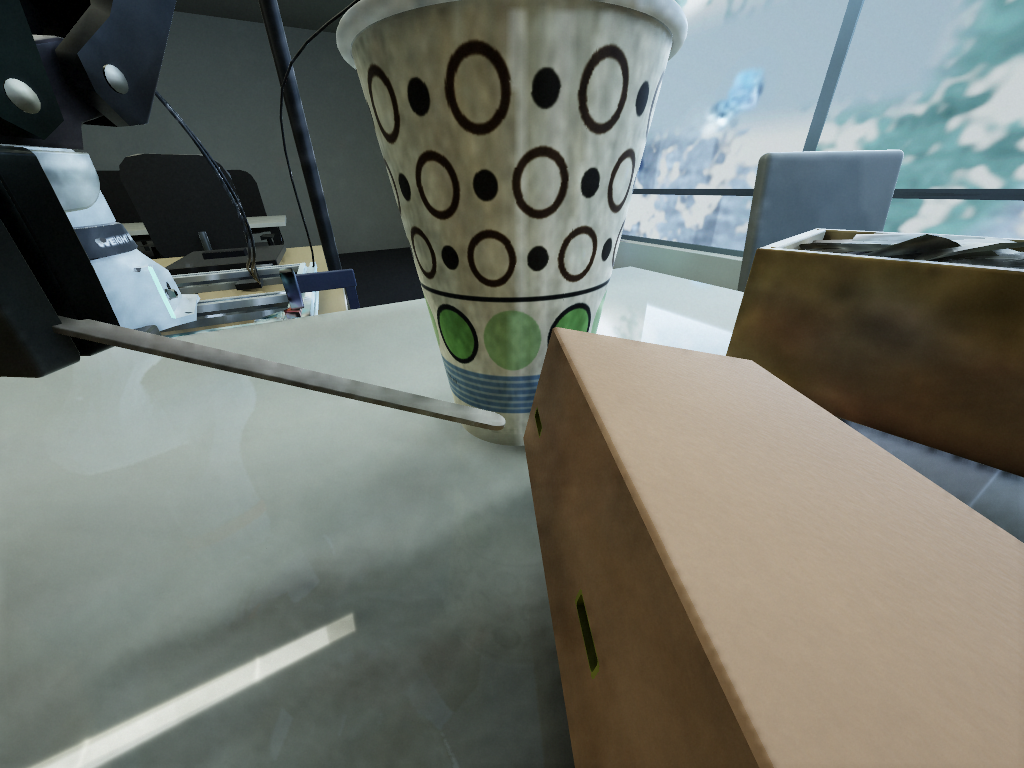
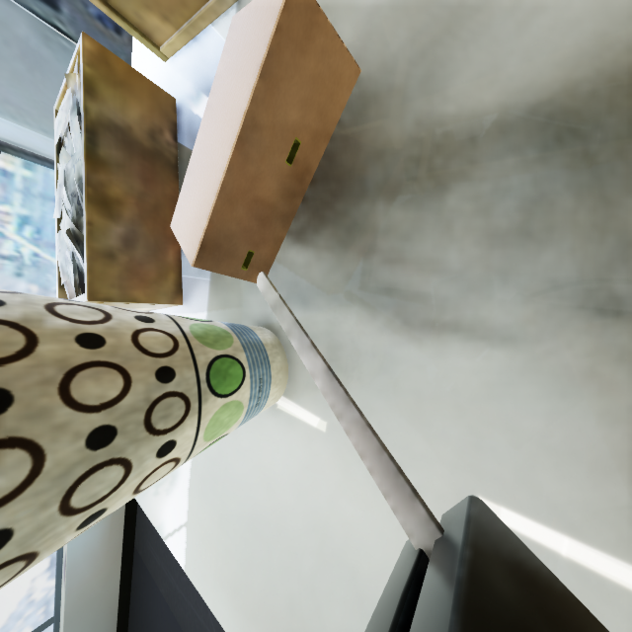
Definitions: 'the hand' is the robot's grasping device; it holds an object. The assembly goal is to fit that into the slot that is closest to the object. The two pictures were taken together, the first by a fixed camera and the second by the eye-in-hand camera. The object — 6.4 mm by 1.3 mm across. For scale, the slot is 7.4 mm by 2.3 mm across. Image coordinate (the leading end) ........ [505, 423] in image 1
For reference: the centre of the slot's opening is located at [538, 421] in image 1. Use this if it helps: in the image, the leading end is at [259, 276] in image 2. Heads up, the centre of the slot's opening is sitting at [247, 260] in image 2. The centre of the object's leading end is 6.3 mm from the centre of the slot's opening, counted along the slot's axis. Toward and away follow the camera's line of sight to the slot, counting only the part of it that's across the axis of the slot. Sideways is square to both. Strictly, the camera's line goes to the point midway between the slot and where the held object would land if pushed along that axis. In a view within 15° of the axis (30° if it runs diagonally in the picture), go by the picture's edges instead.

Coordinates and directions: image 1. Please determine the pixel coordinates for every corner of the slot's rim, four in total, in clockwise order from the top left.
[537, 407], [541, 427], [539, 436], [534, 416]
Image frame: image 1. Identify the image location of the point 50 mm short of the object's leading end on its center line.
[271, 370]
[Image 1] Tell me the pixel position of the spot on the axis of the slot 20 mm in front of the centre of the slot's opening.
[444, 409]
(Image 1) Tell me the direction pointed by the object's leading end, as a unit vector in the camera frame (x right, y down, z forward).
[0.96, 0.23, 0.13]
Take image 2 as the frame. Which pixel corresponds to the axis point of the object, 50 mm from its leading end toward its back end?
[318, 368]
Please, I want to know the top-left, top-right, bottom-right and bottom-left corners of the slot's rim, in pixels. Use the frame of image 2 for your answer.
[248, 250], [253, 252], [246, 269], [241, 267]
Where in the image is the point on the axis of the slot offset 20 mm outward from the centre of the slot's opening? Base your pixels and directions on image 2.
[268, 282]
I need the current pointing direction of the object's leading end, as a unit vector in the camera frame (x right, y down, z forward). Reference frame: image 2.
[-0.47, -0.59, 0.66]
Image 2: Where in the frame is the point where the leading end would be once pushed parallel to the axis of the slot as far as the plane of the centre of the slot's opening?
[253, 269]
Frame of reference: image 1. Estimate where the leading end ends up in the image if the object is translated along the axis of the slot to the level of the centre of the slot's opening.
[532, 427]
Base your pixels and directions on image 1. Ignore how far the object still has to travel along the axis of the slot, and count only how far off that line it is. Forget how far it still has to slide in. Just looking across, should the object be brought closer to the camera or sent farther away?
closer
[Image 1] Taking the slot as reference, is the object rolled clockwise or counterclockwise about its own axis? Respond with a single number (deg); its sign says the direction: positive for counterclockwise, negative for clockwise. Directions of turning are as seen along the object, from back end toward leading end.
5.1
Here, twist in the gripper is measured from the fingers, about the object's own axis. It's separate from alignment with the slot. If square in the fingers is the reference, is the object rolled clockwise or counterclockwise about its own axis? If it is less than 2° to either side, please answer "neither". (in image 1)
Counterclockwise
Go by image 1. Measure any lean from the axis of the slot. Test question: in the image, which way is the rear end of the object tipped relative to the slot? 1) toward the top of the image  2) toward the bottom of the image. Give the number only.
1
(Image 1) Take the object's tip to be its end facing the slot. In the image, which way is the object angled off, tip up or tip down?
Tip down
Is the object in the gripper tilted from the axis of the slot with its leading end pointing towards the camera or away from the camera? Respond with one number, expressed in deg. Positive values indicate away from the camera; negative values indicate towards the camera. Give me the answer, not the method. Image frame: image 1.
-1.0
